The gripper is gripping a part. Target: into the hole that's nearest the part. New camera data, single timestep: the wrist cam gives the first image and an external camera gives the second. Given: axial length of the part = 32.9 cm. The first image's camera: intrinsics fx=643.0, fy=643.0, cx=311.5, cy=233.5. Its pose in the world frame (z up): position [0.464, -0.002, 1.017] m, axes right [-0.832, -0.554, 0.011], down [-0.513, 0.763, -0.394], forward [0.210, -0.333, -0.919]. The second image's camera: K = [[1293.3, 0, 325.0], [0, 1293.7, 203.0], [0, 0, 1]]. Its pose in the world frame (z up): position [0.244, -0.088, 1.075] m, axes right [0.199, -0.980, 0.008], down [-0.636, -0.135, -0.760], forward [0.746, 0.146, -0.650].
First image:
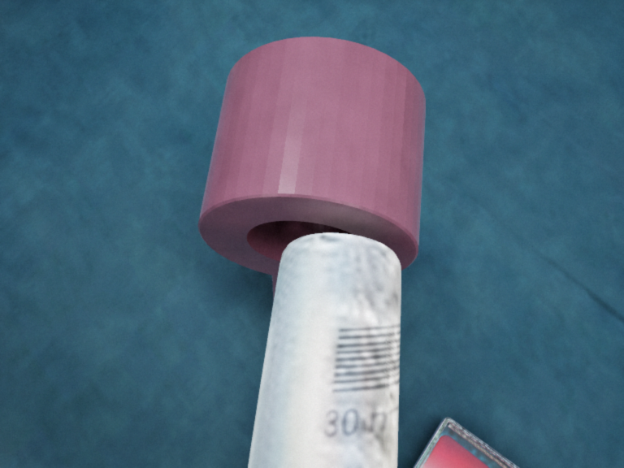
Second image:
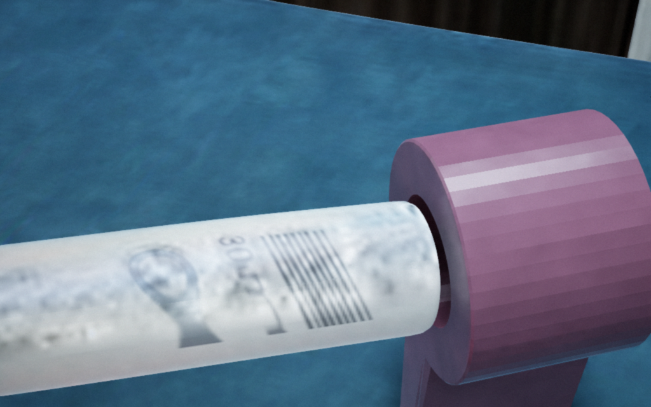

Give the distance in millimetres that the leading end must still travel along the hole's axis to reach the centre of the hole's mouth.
6.8 mm

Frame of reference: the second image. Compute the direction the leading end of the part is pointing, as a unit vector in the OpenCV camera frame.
[0.96, -0.10, 0.28]

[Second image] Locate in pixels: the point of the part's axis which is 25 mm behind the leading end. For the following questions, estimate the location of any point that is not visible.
[327, 277]

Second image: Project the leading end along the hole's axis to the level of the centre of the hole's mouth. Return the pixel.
[442, 261]

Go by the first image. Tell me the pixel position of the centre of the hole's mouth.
[307, 246]

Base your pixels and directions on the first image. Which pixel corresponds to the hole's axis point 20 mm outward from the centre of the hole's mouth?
[299, 307]

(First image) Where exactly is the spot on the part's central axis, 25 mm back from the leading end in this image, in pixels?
[333, 339]

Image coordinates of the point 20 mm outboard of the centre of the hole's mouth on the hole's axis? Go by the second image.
[357, 275]

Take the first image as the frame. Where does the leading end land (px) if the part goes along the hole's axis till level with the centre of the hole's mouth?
[343, 237]

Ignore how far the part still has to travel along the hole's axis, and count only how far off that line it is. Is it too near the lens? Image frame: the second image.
Yes

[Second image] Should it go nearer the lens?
No

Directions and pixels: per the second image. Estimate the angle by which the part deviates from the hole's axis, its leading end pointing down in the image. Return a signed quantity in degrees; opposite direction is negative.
3

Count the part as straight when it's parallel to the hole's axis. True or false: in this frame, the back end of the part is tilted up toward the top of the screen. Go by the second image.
True

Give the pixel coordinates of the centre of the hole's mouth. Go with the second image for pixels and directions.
[426, 262]

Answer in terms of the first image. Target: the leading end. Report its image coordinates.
[341, 258]

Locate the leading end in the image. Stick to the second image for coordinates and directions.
[418, 266]

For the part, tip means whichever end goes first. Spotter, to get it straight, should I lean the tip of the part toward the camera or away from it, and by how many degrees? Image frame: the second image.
Toward the camera, 4°

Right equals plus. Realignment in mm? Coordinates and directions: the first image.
-10.7 mm

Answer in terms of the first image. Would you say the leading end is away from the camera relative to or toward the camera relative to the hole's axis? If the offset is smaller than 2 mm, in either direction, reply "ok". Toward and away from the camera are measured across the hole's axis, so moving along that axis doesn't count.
Toward

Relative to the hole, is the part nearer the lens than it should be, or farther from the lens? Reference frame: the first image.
Nearer
